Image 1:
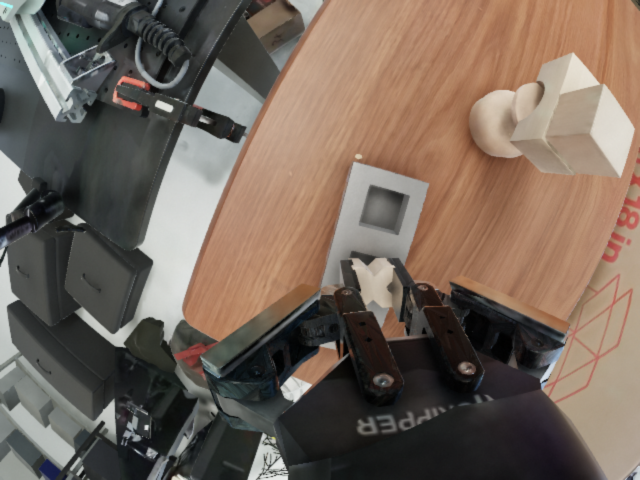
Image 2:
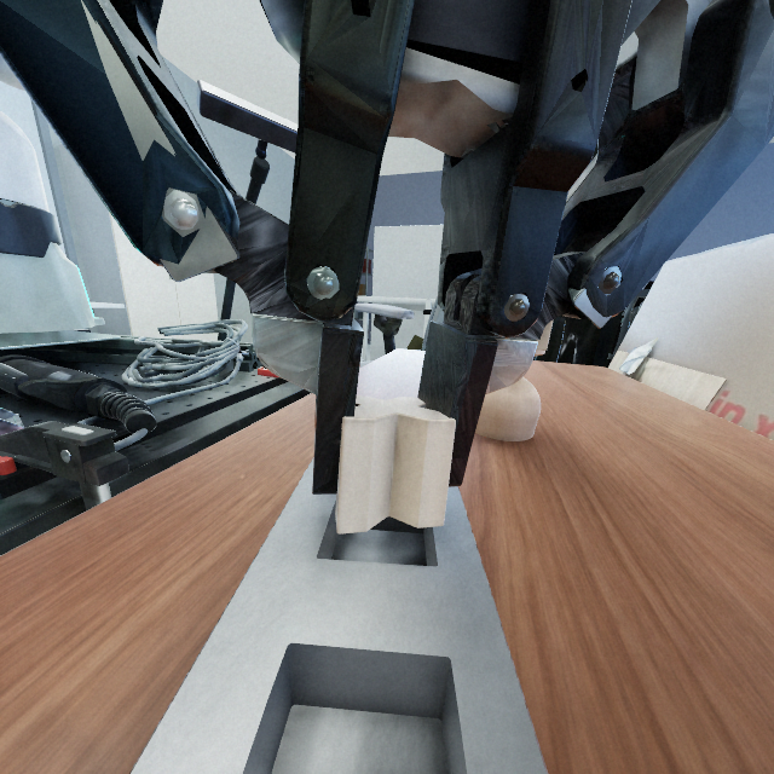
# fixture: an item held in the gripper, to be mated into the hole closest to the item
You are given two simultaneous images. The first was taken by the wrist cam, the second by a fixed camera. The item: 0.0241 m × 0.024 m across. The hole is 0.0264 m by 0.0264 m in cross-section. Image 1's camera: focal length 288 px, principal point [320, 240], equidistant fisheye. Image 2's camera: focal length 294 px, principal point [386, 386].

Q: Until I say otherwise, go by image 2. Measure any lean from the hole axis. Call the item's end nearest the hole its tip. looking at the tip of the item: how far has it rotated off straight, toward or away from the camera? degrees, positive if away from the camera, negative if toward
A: -7°
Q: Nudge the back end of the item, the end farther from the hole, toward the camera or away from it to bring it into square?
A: Toward the camera
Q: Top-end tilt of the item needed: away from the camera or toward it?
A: The top end needs tilting 7° toward the camera.
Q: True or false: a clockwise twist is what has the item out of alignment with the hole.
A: False
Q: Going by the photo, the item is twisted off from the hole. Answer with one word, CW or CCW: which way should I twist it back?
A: CW
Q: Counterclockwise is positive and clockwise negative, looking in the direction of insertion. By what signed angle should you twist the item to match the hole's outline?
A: -15°
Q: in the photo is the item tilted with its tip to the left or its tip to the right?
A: left
